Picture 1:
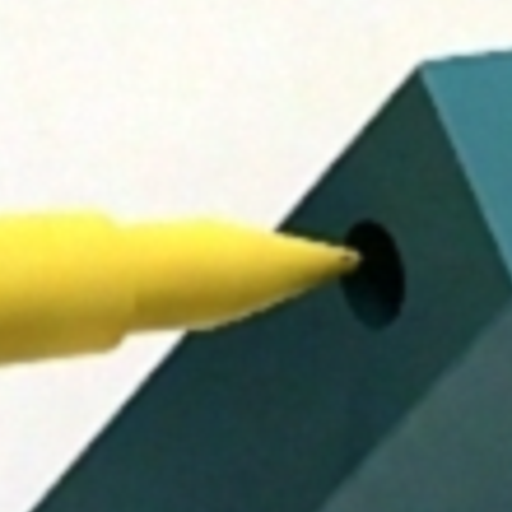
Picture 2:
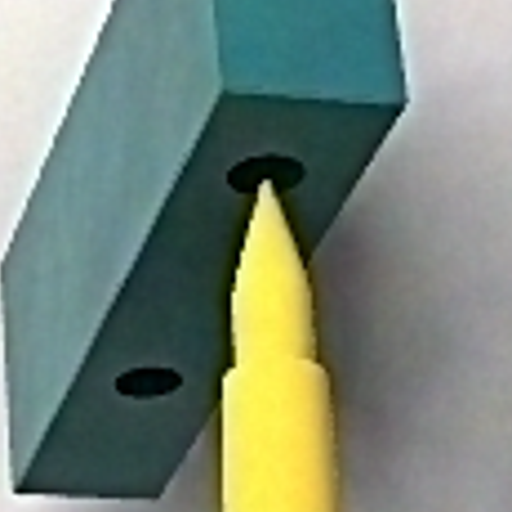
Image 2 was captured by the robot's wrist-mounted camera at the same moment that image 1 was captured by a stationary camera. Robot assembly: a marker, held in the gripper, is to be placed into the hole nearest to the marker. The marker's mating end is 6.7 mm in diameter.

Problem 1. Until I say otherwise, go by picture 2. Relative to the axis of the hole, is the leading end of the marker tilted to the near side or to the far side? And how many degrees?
Far side, 1°

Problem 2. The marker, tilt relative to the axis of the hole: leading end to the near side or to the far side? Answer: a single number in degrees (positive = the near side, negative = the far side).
-1

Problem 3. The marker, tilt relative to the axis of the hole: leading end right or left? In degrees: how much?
Right, 3°

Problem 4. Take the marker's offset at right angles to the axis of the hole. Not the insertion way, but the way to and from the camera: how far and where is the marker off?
1.6 mm too close to the camera

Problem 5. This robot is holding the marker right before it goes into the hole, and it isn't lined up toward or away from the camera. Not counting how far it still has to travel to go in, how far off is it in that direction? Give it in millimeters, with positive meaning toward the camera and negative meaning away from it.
+1.6 mm
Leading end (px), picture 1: (361, 259)
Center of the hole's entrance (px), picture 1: (372, 275)
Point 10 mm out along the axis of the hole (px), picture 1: (256, 291)
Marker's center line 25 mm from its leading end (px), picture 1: (59, 285)
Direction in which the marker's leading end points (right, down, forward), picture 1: [0.83, -0.09, 0.55]
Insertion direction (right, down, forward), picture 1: [0.81, -0.14, 0.57]
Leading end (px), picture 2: (266, 180)
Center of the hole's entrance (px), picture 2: (265, 175)
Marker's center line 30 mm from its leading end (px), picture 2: (279, 457)
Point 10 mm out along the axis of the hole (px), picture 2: (275, 264)
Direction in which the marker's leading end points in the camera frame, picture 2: [-0.01, -0.88, 0.47]
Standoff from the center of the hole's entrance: 1.5 mm
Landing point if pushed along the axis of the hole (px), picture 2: (265, 167)
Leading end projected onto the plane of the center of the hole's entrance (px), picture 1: (378, 257)

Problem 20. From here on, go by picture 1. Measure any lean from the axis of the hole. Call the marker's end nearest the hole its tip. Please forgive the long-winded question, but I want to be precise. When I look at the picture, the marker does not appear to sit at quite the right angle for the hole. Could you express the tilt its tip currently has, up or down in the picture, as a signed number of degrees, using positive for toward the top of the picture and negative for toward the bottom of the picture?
-3°

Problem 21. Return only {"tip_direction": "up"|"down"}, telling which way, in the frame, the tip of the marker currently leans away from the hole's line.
{"tip_direction": "down"}
